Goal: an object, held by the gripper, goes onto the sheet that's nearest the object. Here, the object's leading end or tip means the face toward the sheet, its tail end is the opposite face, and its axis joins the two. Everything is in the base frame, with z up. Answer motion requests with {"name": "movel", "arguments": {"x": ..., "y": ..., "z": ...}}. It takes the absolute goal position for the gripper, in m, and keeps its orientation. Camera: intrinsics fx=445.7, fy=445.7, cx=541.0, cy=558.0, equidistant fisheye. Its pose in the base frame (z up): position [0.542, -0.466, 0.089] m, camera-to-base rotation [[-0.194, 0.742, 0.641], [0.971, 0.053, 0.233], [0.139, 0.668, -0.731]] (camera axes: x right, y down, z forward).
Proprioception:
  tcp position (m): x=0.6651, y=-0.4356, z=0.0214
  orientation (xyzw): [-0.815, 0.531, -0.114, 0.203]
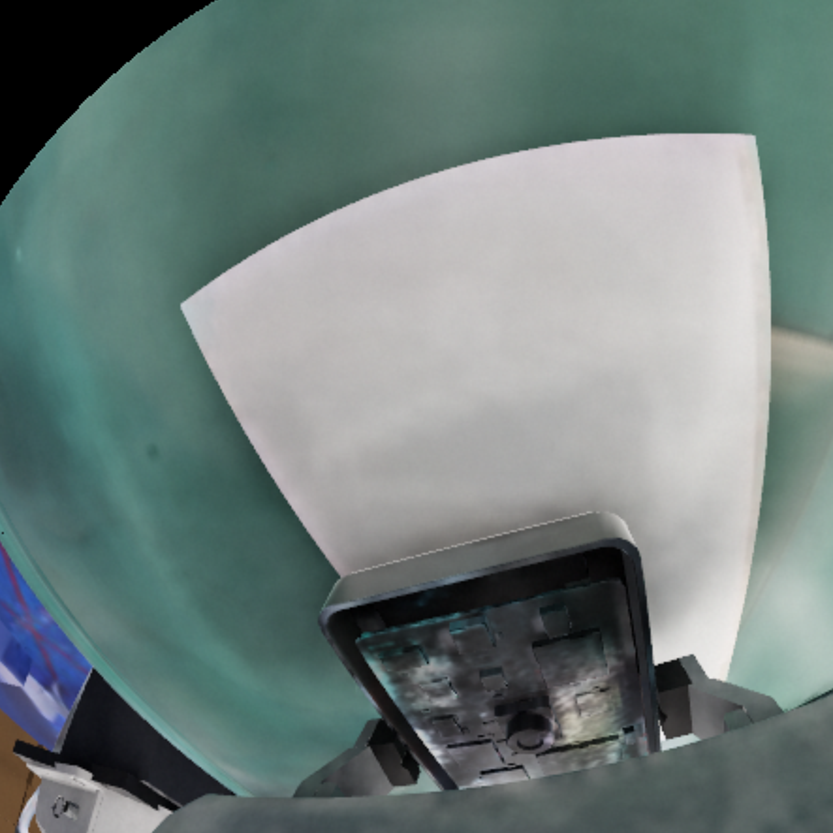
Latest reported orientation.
[-0.815, 0.531, -0.114, 0.203]
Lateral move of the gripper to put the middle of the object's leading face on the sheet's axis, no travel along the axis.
{"name": "movel", "arguments": {"x": 0.6427, "y": -0.4216, "z": 0.0214}}
